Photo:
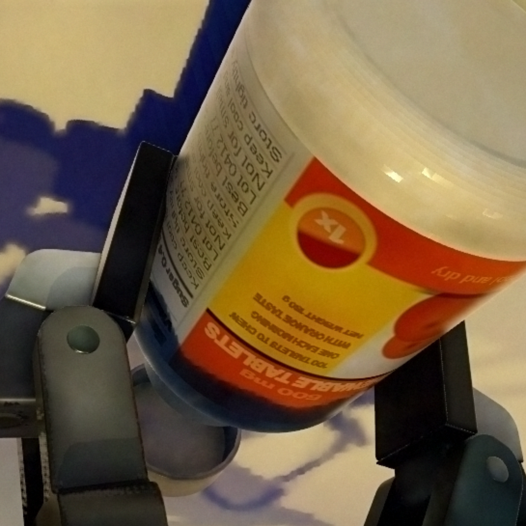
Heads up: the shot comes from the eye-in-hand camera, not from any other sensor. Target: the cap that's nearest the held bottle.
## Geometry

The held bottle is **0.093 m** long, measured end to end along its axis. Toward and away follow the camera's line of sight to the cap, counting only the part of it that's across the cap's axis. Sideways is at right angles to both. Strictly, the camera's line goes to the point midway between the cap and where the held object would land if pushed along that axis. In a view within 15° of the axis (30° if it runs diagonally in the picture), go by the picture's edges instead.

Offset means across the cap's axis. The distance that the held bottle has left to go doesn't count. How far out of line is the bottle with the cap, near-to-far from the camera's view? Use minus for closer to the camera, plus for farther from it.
-4.5 mm
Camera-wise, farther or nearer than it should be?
Nearer
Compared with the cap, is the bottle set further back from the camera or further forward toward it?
Further forward
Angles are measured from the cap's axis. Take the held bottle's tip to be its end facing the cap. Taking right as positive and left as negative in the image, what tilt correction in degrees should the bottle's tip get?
5°
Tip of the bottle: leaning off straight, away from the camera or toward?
Away
